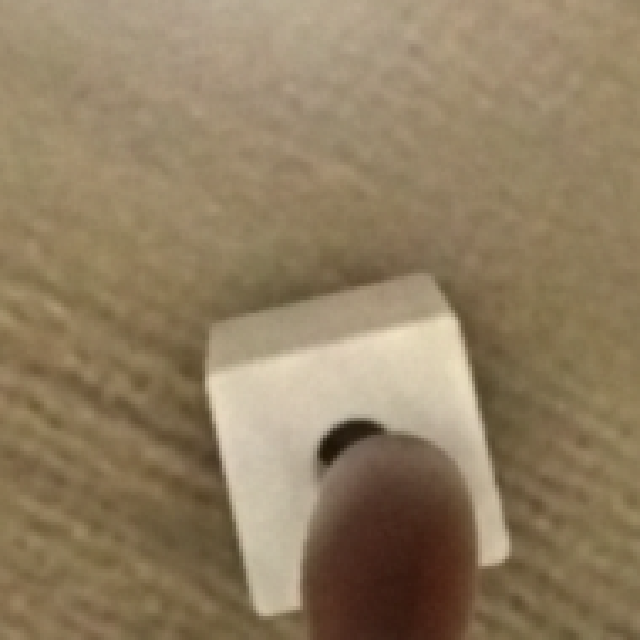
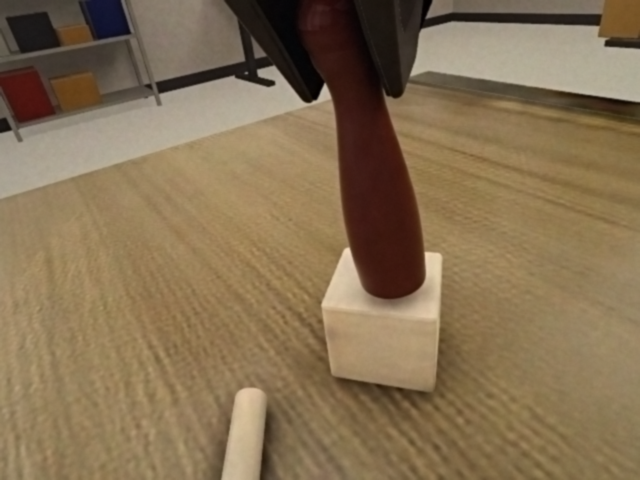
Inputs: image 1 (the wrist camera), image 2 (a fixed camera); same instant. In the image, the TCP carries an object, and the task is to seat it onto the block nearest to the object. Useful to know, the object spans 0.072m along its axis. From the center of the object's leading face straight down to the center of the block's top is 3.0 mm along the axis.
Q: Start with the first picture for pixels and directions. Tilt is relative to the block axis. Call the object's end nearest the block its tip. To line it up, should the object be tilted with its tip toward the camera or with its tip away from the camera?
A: Tilt it 1.6° with its tip away from the camera.
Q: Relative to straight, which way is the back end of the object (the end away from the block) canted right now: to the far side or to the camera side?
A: Far side
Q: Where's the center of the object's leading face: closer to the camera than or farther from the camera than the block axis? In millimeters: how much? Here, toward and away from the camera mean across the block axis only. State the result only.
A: Farther, 4.4 mm
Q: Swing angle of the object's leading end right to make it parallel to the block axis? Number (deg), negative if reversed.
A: -5.8
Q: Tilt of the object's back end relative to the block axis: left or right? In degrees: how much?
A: Left, 5.8°
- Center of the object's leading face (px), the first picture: [394, 506]
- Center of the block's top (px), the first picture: [358, 467]
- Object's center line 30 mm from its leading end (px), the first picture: [394, 619]
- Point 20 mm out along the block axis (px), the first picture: [372, 522]
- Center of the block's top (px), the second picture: [384, 277]
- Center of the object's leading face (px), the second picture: [392, 278]
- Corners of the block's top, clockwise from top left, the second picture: [344, 245], [443, 251], [436, 318], [319, 306]
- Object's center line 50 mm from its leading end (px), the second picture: [361, 91]
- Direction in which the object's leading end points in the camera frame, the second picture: [0.22, 0.82, 0.53]
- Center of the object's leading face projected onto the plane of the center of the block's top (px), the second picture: [393, 287]
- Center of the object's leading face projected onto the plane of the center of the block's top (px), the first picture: [392, 498]
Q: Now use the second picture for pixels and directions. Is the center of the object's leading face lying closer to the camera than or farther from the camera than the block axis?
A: Closer
